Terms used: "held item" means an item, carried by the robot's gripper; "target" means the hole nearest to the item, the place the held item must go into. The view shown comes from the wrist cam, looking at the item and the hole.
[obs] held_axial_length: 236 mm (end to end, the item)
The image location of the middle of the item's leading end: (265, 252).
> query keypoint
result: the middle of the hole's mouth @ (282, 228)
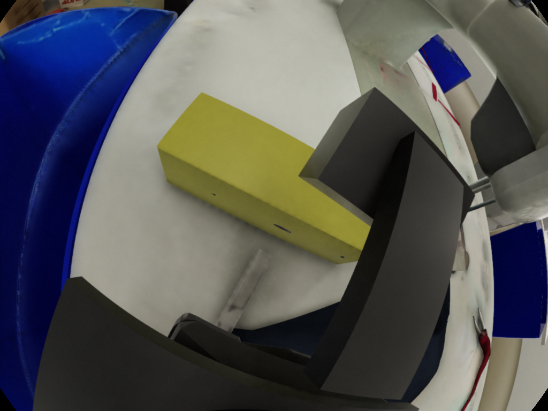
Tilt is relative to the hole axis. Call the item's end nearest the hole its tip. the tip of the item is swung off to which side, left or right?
right
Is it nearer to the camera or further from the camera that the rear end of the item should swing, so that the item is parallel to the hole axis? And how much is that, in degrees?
2° nearer
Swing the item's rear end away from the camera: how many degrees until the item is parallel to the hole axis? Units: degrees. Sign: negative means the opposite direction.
-2
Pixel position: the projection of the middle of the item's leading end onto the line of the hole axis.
(272, 253)
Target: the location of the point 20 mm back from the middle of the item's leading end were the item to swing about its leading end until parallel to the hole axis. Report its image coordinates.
(253, 280)
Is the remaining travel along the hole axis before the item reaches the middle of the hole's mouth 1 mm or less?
no
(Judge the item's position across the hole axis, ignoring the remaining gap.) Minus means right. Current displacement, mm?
5 mm
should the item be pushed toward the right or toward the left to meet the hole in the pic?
toward the right
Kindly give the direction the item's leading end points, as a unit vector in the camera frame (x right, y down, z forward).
[0.46, -0.82, 0.35]
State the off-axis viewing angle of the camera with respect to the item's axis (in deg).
81
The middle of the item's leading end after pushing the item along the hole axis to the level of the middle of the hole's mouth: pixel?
(275, 227)
